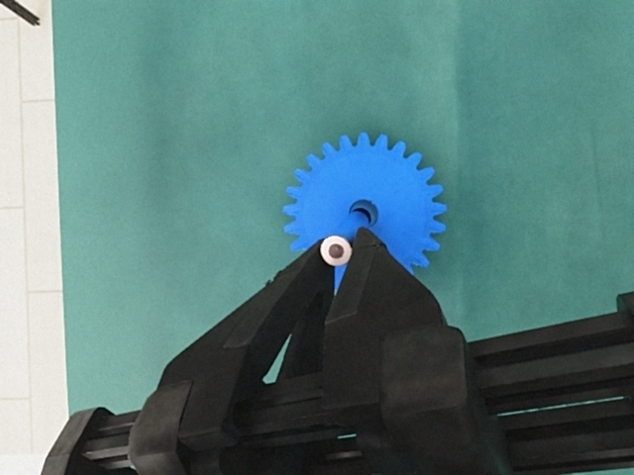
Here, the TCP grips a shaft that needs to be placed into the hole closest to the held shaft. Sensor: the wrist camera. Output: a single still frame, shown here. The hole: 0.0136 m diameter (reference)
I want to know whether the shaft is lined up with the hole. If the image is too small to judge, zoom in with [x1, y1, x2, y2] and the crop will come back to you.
[310, 170, 410, 270]
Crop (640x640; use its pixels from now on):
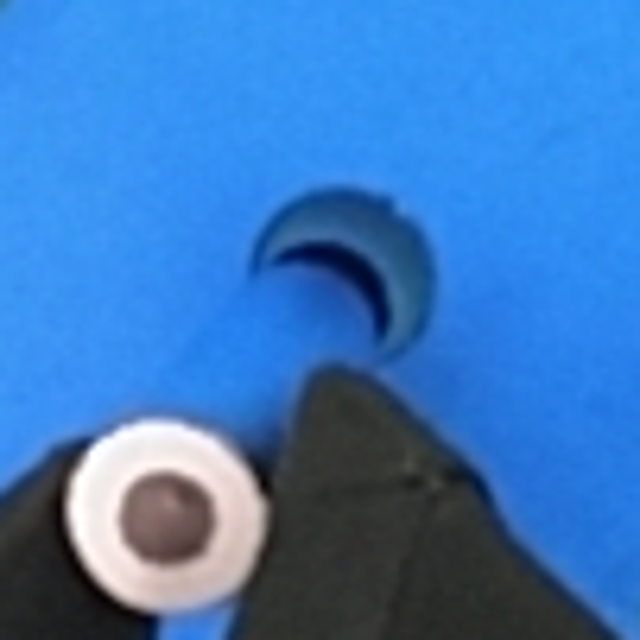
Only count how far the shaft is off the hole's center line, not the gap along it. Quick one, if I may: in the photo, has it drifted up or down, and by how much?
Down, 4.9 mm
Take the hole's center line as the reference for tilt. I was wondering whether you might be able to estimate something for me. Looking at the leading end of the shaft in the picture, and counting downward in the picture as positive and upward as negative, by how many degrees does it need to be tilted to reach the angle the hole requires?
+14°
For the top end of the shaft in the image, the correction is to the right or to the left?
right
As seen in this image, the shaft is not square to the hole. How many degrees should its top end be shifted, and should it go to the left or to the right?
10 degrees, to the right
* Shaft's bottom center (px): x=298, y=339
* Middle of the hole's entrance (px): x=343, y=279
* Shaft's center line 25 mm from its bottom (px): x=242, y=416
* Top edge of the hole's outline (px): x=343, y=191
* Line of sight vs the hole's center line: 5°
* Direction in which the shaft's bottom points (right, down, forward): [0.24, -0.24, 0.94]
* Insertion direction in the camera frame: [0.07, 0.01, 1.00]
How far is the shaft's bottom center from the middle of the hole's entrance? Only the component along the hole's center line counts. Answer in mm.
Hard to tell when looking along the axis: roughly 0 to 10 mm. A side view would help.
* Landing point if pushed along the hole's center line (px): x=296, y=342
